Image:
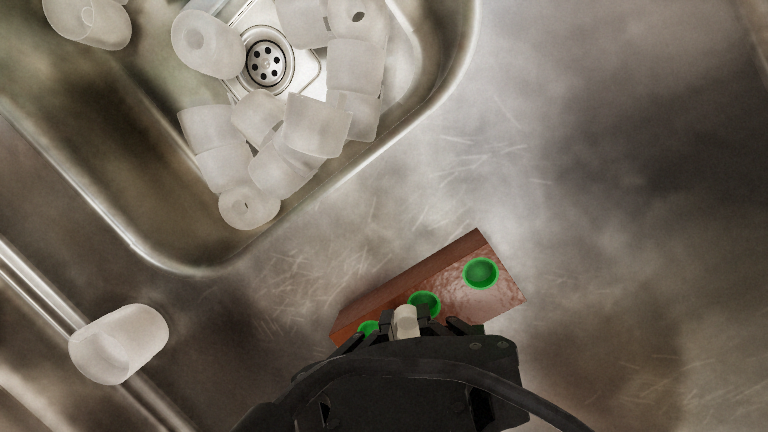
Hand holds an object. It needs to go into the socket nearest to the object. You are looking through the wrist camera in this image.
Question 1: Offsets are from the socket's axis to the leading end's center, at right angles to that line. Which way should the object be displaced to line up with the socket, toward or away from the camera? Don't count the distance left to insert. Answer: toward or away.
toward
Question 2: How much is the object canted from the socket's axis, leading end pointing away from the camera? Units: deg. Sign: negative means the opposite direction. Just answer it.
7
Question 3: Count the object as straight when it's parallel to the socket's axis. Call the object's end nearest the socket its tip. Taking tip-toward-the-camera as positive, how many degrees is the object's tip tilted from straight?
-7 degrees
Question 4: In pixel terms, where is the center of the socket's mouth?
(423, 305)
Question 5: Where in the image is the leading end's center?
(407, 317)
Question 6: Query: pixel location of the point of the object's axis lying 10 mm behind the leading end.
(407, 325)
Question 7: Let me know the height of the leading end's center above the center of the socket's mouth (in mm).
10.4 mm
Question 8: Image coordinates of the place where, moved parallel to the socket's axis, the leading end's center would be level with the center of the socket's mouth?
(407, 308)
